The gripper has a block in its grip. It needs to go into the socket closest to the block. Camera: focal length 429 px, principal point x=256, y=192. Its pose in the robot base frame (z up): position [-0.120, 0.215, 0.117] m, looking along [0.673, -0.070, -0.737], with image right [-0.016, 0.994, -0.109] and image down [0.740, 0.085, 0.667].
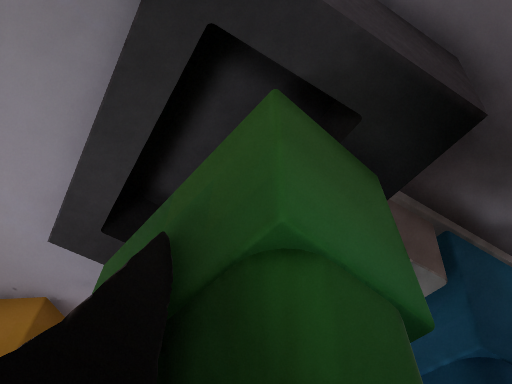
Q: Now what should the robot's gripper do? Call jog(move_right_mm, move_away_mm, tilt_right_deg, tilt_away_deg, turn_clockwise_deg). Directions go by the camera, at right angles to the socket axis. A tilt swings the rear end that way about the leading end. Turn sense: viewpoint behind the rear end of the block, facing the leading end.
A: jog(-6.3, -5.2, -4, 8, -11)
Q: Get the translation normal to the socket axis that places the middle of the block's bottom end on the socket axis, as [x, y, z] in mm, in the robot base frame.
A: [-6.5, -5.1, 0.0]
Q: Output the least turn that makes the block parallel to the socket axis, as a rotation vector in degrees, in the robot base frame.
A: [5, 7, 0]
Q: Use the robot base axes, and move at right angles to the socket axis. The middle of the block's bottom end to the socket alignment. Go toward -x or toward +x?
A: -x
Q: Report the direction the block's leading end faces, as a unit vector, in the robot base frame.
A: [0.12, -0.09, -0.99]
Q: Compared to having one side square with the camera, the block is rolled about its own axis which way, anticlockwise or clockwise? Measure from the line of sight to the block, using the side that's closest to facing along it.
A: clockwise
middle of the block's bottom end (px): x=229, y=225
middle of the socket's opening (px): x=210, y=183
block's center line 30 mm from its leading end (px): x=217, y=340
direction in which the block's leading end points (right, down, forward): [0.01, -0.58, 0.81]
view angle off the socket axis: 43 deg
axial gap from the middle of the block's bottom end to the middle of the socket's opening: 6.3 mm
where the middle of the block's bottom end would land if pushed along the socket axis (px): x=233, y=206
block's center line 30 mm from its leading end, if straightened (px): x=202, y=351
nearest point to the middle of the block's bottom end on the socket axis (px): x=205, y=202
